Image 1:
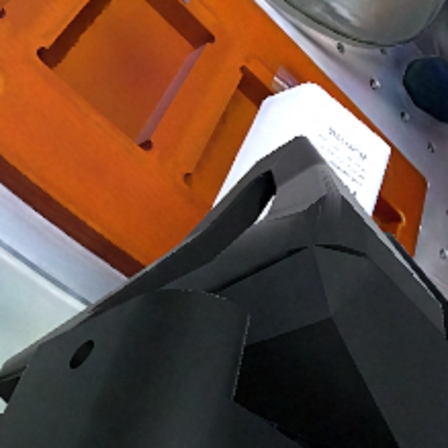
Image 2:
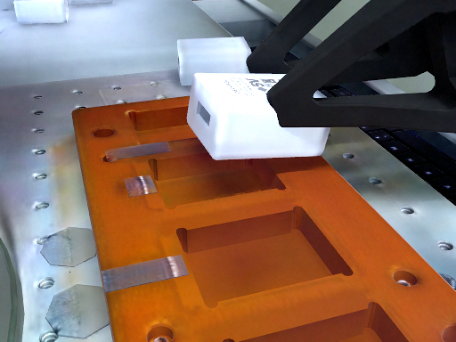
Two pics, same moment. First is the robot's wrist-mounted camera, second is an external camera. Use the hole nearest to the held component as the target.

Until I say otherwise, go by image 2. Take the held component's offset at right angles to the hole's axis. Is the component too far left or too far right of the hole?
right
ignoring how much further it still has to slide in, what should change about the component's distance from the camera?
make it closer
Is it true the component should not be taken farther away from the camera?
Yes
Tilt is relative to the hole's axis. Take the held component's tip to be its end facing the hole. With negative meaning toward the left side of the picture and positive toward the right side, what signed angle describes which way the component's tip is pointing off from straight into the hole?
-10°
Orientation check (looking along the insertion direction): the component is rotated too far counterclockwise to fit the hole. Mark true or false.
True
